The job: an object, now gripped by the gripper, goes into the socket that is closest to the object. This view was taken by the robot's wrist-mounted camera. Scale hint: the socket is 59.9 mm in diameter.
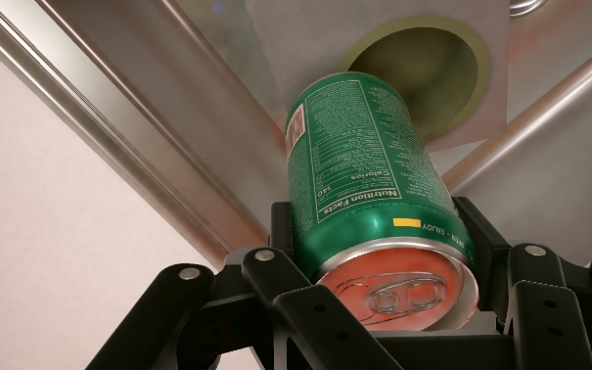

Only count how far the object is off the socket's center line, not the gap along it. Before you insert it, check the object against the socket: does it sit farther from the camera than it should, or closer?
Farther
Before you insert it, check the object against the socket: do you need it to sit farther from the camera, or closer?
Closer
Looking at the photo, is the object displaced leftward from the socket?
Yes
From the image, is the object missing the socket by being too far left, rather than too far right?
Yes
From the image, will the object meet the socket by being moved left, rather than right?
No
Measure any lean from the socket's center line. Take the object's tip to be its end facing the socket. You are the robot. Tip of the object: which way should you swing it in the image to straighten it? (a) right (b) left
a
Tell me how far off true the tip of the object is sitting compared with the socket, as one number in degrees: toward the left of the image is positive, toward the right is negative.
2°
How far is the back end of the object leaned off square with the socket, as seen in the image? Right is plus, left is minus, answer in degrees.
2°
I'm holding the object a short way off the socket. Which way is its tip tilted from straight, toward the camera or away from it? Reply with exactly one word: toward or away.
away
